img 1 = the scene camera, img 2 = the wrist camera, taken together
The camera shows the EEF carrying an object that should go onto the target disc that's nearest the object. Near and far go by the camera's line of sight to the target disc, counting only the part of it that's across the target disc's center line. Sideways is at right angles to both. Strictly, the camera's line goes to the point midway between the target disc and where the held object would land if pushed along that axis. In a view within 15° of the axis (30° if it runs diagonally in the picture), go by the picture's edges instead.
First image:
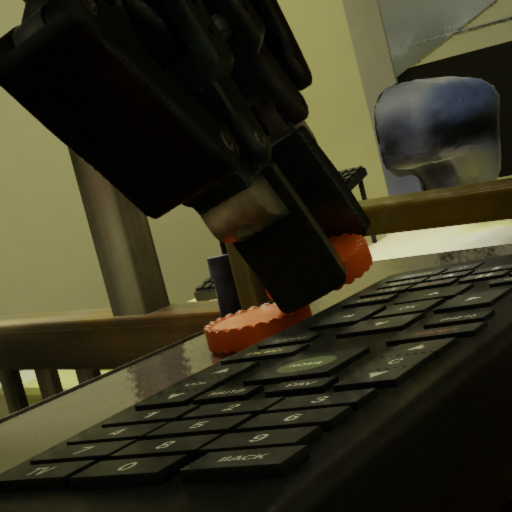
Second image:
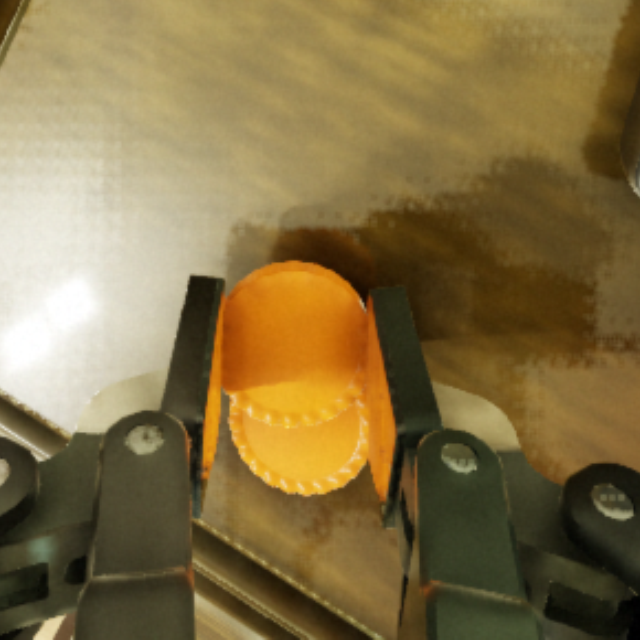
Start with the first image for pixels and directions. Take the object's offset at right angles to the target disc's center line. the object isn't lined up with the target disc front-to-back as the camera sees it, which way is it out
forward, toward the camera

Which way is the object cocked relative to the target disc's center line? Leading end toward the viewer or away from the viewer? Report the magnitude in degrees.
away, 10 degrees

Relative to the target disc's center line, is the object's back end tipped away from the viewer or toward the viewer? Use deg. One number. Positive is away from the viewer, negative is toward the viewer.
-10

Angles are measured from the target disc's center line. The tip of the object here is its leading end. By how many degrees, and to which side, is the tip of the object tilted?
5° to the right

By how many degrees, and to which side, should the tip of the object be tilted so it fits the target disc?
5° to the left
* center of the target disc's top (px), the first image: (255, 314)
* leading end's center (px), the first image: (320, 278)
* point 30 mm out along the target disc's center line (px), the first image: (229, 215)
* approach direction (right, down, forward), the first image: [0.25, 0.96, 0.11]
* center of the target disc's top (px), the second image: (299, 423)
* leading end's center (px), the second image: (293, 336)
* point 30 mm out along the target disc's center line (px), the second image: (271, 508)
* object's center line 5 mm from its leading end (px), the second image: (293, 346)
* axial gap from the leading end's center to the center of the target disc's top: 6.3 mm
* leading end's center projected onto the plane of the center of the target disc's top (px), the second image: (298, 325)
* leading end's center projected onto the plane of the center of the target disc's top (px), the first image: (325, 299)

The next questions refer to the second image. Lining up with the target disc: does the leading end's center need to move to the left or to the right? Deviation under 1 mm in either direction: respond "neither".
right

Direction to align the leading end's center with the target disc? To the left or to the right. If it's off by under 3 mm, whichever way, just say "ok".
right
